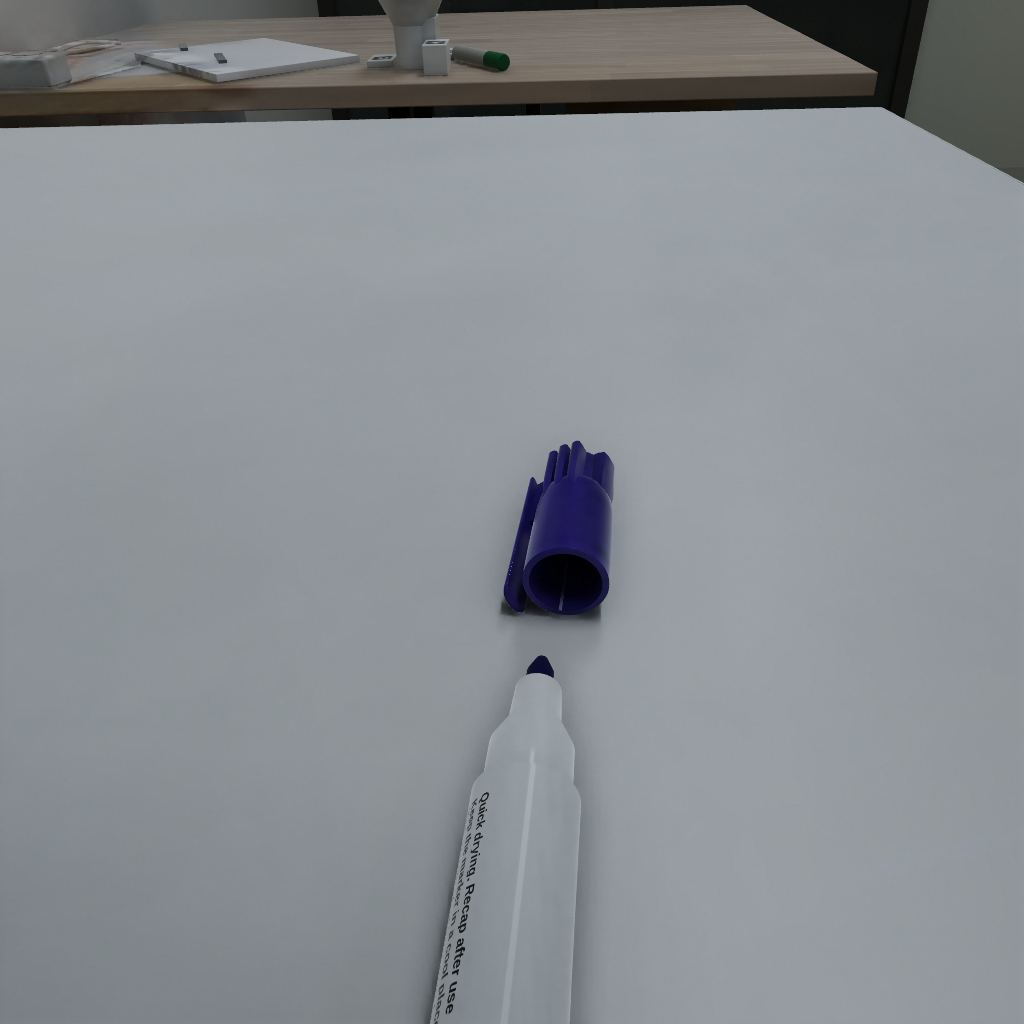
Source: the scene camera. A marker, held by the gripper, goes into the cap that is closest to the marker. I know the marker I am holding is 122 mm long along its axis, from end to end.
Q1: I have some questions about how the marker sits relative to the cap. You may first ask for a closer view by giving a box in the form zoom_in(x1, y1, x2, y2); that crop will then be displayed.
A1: zoom_in(400, 490, 730, 820)
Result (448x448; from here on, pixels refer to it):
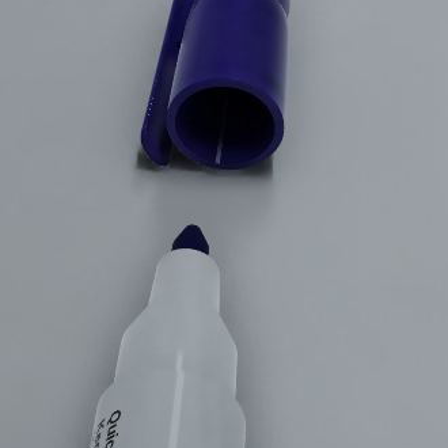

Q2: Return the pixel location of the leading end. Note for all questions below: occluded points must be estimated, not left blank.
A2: (193, 227)

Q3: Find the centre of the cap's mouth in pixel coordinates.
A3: (224, 126)

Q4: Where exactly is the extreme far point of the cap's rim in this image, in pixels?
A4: (219, 163)

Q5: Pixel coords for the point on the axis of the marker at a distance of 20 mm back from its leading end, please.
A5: (178, 355)

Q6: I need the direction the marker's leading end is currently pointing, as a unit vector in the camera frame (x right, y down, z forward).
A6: [0.11, -0.54, 0.84]

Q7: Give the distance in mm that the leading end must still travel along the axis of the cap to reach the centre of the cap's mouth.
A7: 19 mm

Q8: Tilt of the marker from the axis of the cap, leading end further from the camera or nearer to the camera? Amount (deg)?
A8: 2.3 deg further

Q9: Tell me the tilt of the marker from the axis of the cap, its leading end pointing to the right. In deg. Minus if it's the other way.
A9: -1.3

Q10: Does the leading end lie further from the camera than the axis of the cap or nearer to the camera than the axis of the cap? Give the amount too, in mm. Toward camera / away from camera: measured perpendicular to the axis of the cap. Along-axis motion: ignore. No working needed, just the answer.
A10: 1 mm further
